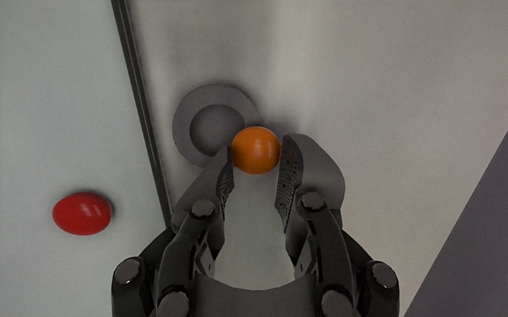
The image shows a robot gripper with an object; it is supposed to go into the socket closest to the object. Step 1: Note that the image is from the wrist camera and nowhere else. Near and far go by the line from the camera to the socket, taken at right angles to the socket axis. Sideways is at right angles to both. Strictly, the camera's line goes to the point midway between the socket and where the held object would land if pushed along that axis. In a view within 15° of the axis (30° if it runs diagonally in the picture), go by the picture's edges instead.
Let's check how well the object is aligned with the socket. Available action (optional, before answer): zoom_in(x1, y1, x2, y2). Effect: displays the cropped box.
zoom_in(130, 40, 320, 230)
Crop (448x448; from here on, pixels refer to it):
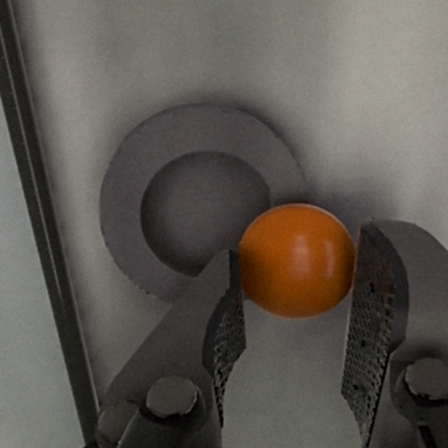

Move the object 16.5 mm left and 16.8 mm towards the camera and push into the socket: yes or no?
No. Tilt the object's rear end 12° right and 6° away from the camera, pivoting on its leading end. Then make that move, and slide it straight in.

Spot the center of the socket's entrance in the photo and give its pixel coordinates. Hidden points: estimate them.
(209, 218)

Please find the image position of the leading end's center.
(296, 256)

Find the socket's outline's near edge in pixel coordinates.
(180, 156)

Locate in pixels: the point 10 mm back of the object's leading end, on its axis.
(296, 272)

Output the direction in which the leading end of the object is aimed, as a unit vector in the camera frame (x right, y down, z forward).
[0.00, -0.41, 0.91]

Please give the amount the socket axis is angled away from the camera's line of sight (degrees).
19°

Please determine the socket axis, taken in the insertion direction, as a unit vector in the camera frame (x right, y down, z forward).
[-0.22, -0.42, 0.88]

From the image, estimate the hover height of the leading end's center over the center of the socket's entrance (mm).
6.2 mm

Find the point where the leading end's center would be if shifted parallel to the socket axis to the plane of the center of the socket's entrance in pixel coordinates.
(291, 247)
